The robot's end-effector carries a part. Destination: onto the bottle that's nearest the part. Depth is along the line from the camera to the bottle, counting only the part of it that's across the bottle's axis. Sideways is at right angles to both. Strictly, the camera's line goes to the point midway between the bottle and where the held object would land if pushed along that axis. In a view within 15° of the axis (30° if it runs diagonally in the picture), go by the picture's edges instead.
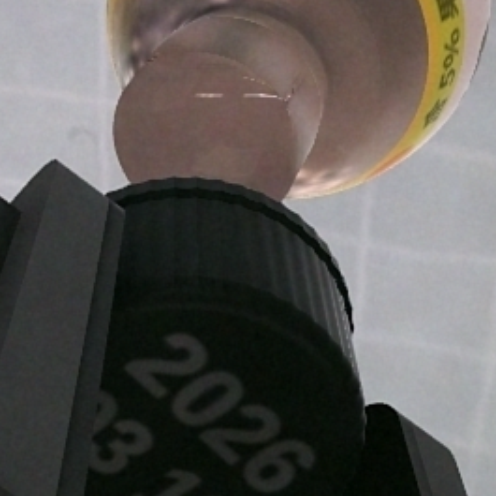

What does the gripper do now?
Swing the part's rear end 15 degrees left and 7 degrees away from the camera, pivoting on its leading end. Move the part 8.1 mm left and 4.3 mm away from the camera. Then slide it straight on.
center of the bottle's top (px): (203, 143)
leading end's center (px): (185, 320)
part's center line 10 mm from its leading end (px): (184, 388)
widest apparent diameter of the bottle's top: 195 px
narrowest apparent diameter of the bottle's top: 169 px
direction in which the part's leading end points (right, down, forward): [0.04, -0.41, 0.91]
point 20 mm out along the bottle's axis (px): (154, 216)
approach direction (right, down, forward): [0.32, -0.39, 0.87]
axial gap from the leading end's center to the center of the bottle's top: 38.8 mm
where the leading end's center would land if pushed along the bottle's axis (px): (274, 150)
